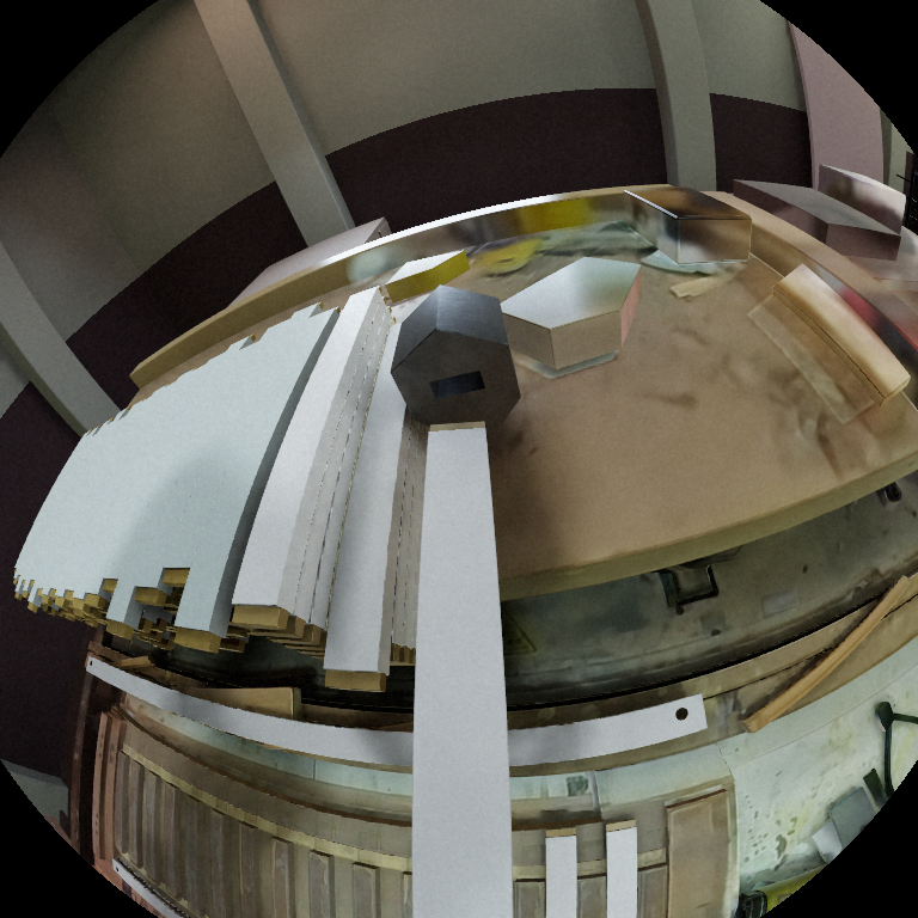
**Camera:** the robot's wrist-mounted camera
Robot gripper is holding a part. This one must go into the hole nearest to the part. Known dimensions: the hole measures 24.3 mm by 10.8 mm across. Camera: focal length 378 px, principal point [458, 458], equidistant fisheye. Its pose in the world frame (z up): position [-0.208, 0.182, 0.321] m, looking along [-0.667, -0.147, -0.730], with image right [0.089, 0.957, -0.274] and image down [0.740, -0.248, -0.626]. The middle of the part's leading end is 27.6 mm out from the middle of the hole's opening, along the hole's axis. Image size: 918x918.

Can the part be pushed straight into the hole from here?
No. Tilt the part's back end 3° farther from the camera, pivoting on its leading end. Twist it 11° counterclockwise, as seen from its back end. Then slide it straight in.

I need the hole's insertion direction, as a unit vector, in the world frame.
[-1.00, 0.09, 0.00]

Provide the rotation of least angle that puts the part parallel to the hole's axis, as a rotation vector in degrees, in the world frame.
[0, 3, -1]

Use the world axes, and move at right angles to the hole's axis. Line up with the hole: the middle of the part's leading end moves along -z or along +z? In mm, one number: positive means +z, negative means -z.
0.2

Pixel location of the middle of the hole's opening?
[457, 385]

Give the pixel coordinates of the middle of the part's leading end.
[457, 427]

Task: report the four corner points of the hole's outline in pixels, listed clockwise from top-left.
[428, 382], [479, 370], [485, 388], [436, 399]

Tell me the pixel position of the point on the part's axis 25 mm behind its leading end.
[458, 472]

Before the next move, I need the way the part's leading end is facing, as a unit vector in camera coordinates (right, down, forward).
[-0.01, -0.72, 0.70]

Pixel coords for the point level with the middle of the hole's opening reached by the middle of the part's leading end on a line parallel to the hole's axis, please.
[457, 385]

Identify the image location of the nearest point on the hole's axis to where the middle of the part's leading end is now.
[457, 426]

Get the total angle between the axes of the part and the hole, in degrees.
3
